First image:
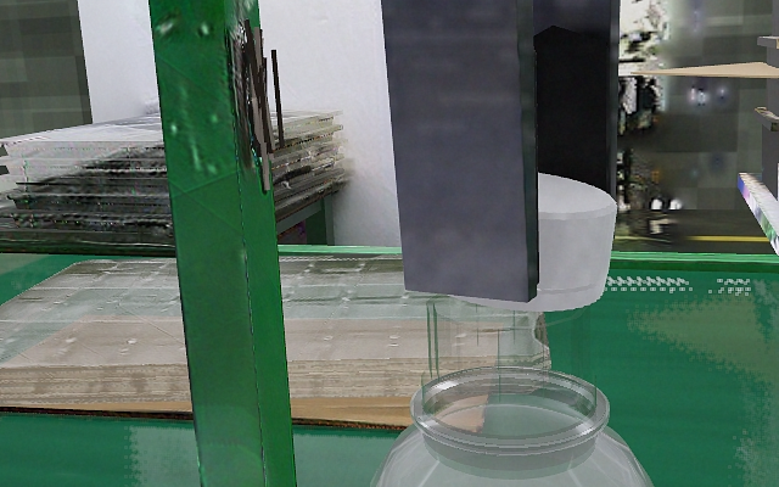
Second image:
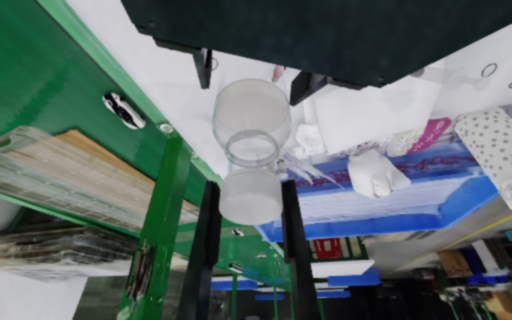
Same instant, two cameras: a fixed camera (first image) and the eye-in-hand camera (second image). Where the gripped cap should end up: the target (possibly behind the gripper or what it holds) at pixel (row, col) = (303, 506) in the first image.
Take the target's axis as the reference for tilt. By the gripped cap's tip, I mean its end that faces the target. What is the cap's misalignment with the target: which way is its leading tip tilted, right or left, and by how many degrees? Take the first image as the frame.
Left, 7.7 degrees
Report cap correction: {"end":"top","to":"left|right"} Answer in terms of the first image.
{"end":"top","to":"left"}
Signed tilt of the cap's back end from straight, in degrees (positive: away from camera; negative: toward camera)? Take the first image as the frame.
-2.5°
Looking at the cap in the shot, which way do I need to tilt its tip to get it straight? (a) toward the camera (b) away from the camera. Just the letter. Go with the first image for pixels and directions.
a
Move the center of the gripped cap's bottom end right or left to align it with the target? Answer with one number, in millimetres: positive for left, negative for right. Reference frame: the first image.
+0.3
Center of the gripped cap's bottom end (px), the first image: (507, 276)
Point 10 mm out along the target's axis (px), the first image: (505, 255)
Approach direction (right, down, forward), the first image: [0.05, 0.97, 0.23]
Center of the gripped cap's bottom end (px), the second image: (251, 186)
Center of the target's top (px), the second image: (252, 179)
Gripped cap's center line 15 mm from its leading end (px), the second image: (251, 206)
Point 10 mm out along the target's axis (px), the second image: (252, 192)
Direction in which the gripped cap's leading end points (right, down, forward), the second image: [0.00, -0.74, 0.68]
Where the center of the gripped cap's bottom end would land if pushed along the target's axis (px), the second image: (251, 179)
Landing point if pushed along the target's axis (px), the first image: (508, 302)
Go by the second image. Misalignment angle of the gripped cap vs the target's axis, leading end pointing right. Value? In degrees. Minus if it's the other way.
+1.0
